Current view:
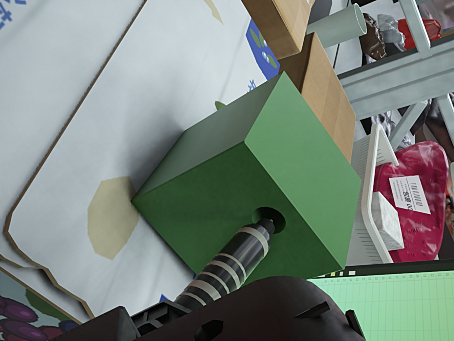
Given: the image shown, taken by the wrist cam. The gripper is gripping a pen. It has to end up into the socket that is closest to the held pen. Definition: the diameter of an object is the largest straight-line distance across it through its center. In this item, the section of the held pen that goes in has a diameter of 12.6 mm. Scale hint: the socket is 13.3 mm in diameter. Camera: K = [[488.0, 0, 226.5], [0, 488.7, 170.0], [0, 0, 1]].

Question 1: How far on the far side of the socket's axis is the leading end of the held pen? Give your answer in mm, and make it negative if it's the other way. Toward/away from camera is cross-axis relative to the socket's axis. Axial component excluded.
-2
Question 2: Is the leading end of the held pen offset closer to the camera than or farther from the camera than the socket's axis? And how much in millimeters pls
Closer, 2 mm
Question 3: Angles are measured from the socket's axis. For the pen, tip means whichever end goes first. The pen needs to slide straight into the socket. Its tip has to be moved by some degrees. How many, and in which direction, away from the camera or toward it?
2 degrees, toward the camera.
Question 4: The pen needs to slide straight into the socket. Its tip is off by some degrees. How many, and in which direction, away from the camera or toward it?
2 degrees, away from the camera.
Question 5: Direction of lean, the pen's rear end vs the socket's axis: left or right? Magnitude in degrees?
Left, 13°
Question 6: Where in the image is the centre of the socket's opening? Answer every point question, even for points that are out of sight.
[268, 220]
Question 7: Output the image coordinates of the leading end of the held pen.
[271, 220]
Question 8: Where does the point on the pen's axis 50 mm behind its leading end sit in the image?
[196, 307]
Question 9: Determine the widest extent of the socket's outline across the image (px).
35 px
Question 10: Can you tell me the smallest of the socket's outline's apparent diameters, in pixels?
25 px
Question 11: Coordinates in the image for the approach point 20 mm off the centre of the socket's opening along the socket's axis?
[253, 257]
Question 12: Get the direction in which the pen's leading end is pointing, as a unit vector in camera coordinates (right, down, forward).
[0.51, -0.44, 0.74]
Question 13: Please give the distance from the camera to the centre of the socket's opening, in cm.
18.6 cm
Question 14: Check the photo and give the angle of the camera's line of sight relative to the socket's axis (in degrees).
44°
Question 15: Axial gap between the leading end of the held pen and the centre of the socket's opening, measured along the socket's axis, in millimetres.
2 mm
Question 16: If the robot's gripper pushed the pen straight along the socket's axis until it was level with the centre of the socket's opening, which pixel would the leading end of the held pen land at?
[272, 217]
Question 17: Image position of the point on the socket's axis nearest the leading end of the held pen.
[267, 223]
